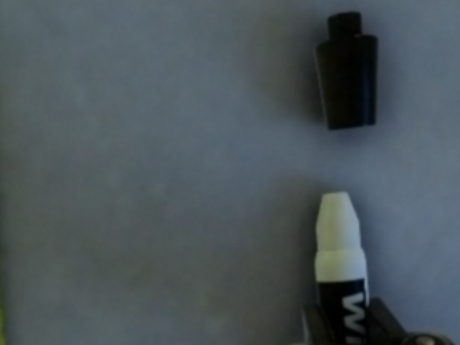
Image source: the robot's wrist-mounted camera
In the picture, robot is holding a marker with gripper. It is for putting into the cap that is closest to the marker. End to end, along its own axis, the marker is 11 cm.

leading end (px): (335, 193)

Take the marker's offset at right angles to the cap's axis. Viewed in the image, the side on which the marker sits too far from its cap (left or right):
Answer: Left
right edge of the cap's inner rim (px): (375, 123)

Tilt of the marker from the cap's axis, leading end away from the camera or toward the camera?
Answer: away

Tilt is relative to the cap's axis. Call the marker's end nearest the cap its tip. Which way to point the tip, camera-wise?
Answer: Toward the camera.
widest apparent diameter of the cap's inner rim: 48 px
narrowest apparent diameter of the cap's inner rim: 0 px
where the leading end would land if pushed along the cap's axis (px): (329, 129)
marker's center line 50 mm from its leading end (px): (345, 339)
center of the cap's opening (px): (351, 126)
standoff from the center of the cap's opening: 20.3 mm
